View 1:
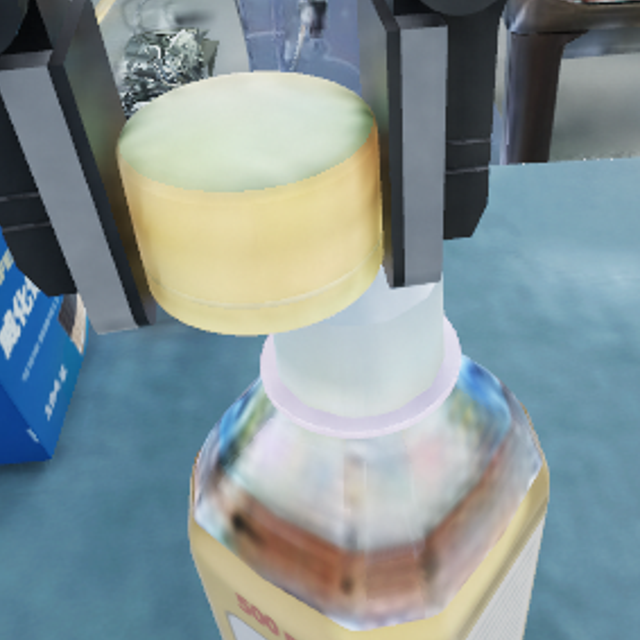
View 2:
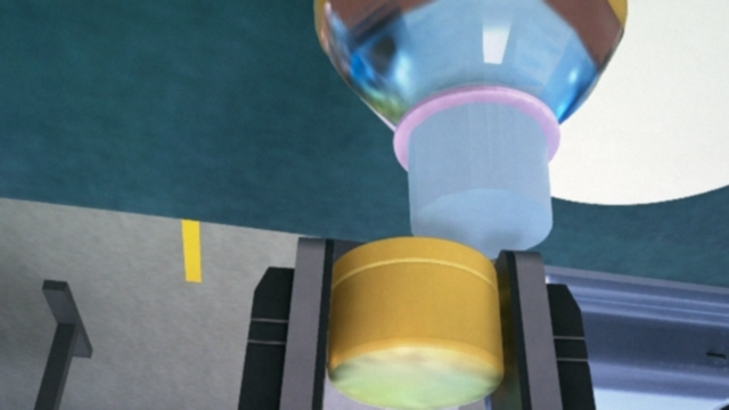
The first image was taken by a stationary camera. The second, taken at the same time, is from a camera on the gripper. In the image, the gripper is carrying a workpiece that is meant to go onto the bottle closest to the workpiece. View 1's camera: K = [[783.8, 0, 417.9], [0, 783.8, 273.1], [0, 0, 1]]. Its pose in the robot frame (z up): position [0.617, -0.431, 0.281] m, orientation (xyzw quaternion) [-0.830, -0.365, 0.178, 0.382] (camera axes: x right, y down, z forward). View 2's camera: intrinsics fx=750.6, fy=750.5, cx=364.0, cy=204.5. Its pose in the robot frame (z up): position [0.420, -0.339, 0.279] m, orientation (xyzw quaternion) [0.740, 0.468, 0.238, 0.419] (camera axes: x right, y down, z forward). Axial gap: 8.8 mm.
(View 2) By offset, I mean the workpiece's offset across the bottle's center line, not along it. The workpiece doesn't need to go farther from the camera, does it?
No, it doesn't.

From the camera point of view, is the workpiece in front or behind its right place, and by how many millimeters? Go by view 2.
Behind, 4.2 mm

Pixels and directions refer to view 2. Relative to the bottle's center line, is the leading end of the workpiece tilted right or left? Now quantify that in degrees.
1.2° left

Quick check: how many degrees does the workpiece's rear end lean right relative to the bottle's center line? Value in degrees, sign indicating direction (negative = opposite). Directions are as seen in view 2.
1.2

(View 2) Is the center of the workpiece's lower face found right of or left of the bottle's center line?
Left

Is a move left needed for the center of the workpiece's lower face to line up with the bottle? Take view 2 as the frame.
No

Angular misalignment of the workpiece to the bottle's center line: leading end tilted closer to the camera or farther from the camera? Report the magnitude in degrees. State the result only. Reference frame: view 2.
1.4° farther

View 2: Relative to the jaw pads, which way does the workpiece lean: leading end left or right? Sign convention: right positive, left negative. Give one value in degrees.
-0.6
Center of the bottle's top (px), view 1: (354, 265)
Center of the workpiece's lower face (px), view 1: (267, 257)
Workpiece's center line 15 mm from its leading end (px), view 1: (252, 163)
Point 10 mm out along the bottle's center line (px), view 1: (349, 212)
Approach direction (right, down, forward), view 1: [0.02, 0.76, 0.65]
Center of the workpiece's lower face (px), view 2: (412, 278)
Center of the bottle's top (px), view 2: (480, 227)
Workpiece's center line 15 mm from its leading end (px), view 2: (413, 351)
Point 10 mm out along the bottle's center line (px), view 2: (483, 273)
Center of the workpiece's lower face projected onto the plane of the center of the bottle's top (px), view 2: (412, 239)
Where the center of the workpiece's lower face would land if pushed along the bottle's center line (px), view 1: (276, 304)

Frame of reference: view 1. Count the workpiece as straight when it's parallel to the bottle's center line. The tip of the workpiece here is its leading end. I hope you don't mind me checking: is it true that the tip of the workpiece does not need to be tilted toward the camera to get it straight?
Yes

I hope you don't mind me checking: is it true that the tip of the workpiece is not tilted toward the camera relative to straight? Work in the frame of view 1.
No
